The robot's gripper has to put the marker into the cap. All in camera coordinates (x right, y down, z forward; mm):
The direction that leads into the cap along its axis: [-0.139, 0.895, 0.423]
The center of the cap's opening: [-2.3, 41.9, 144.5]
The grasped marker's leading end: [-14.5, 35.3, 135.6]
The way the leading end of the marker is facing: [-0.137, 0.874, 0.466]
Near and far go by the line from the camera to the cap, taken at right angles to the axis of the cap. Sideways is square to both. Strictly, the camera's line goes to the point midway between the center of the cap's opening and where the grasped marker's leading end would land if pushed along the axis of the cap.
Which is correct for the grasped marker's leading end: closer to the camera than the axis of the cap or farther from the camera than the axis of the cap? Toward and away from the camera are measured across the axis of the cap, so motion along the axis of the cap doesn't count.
Closer
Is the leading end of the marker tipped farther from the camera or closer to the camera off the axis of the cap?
Farther
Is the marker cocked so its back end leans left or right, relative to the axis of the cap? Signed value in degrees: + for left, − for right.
0
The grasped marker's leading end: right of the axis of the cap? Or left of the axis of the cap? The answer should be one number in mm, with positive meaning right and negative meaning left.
-13.2
